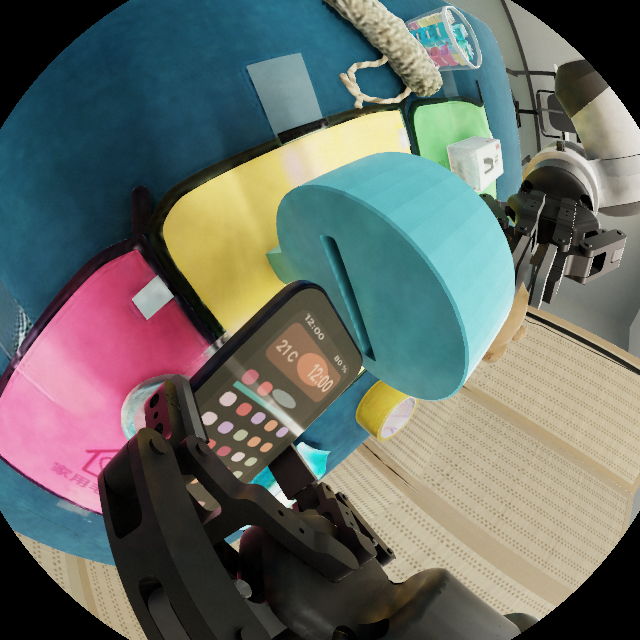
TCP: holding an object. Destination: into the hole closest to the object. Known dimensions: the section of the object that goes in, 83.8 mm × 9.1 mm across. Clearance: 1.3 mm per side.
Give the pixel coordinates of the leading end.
(342, 324)
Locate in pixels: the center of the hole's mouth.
(353, 308)
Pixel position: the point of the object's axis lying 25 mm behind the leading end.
(311, 356)
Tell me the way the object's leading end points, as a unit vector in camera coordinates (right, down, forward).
[0.69, -0.69, 0.21]
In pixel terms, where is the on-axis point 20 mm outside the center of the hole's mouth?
(324, 332)
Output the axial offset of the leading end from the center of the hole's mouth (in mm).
6
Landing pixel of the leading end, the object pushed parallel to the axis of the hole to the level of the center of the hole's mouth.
(350, 317)
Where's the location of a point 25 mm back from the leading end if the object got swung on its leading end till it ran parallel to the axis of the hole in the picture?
(308, 352)
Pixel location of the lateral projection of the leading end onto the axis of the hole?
(345, 315)
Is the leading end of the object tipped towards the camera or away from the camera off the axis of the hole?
towards
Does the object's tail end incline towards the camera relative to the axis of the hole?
no
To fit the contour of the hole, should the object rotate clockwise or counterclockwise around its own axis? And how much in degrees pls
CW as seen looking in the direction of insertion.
1 degree counterclockwise
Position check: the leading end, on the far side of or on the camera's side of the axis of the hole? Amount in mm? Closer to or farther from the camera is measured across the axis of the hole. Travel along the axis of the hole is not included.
12 mm to the far side
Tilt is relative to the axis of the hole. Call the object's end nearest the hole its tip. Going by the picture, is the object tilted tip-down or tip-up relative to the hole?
tip-up
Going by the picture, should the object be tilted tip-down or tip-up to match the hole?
tip-down
